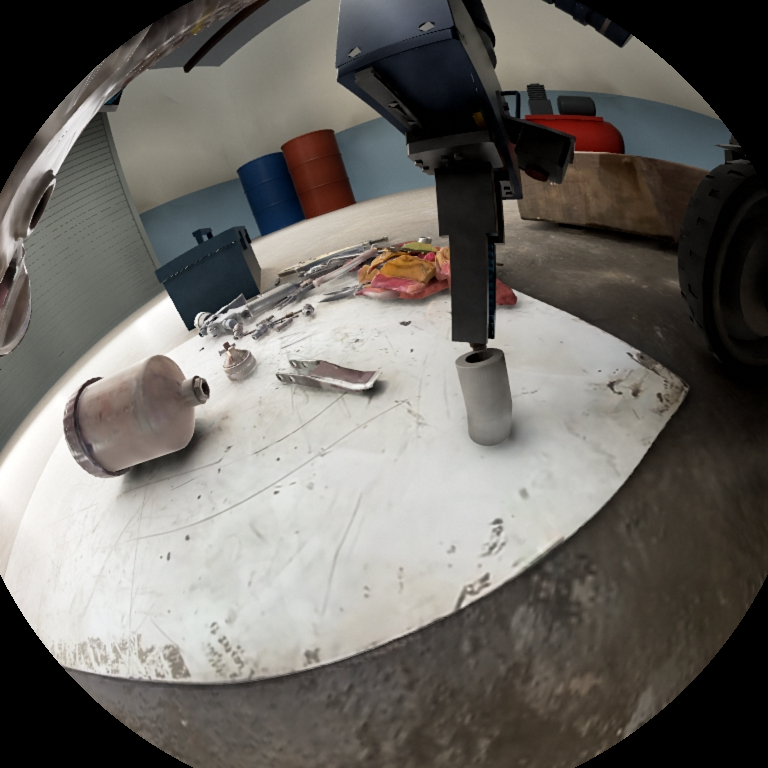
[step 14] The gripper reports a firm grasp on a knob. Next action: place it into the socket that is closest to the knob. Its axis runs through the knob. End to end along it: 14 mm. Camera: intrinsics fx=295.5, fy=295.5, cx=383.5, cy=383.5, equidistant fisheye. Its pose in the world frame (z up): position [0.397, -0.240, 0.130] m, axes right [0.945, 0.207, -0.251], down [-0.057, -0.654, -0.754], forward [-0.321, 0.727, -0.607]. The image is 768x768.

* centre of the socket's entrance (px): (479, 356)

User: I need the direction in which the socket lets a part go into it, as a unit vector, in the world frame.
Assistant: [0.14, -0.28, -0.95]

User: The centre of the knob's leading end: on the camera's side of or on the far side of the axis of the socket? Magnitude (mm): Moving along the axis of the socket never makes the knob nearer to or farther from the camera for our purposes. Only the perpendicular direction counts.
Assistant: far side, 5.0 mm

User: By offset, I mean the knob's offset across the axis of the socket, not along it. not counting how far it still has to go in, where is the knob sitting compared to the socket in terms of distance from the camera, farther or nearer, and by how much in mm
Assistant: farther, 5.0 mm

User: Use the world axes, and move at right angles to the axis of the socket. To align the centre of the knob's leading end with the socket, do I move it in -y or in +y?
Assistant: -y

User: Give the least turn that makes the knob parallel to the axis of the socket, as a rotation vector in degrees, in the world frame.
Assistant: [13, 4, 1]
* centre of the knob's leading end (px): (480, 349)

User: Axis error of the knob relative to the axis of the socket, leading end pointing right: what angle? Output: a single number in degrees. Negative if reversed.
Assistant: 3

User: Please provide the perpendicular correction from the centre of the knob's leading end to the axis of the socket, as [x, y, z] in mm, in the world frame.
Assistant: [-1.0, -4.8, 1.3]
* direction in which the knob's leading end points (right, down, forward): [0.29, 0.95, 0.10]
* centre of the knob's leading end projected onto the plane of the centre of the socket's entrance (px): (480, 353)

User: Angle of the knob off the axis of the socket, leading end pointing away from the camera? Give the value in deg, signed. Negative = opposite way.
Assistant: -13

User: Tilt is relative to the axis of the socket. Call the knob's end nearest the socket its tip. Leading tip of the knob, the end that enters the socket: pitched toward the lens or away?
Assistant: Toward the lens
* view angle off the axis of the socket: 71°
